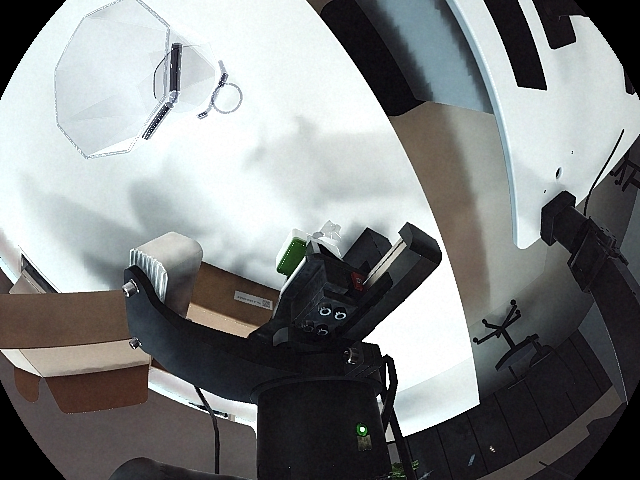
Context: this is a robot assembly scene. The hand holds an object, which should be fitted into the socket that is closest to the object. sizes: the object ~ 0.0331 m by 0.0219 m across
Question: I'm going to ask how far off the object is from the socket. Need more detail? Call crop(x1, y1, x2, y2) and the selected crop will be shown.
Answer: crop(270, 210, 400, 340)
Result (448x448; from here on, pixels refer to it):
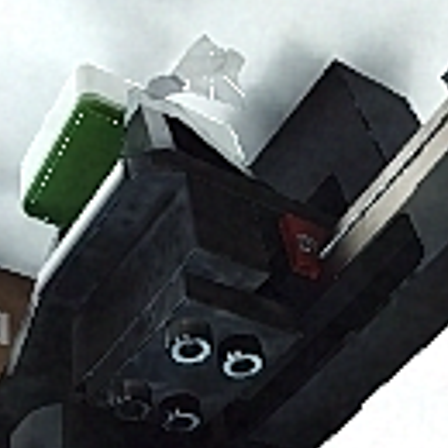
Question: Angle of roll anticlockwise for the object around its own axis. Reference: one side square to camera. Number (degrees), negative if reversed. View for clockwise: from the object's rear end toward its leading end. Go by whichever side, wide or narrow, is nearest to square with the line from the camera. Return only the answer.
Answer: -27.6
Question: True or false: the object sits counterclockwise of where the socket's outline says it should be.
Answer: True.
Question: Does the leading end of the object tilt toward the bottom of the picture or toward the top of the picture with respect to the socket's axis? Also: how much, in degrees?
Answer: 0.0 deg
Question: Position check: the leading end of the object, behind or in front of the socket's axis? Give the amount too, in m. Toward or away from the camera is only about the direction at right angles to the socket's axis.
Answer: In front, 0.0020 m
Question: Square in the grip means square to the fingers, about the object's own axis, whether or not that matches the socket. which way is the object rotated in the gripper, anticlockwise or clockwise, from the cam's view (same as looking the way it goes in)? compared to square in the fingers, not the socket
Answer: anticlockwise
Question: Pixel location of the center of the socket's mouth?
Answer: (305,241)
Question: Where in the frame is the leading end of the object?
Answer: (210,201)
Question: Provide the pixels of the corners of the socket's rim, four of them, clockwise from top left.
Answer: (333,169), (356,227), (275,312), (260,253)
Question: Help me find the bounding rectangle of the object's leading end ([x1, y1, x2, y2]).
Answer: [171, 129, 255, 275]
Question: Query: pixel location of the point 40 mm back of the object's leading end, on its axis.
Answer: (63,140)
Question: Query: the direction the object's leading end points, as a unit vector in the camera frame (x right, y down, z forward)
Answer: [0.85, 0.39, 0.35]
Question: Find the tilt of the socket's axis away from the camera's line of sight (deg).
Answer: 56.1 deg
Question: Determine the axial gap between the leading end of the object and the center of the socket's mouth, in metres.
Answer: 0.0316 m
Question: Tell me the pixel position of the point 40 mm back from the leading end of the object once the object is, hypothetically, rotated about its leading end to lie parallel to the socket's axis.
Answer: (64,141)
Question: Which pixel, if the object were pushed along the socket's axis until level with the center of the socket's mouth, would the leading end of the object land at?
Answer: (309,241)
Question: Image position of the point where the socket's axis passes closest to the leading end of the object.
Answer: (206,201)
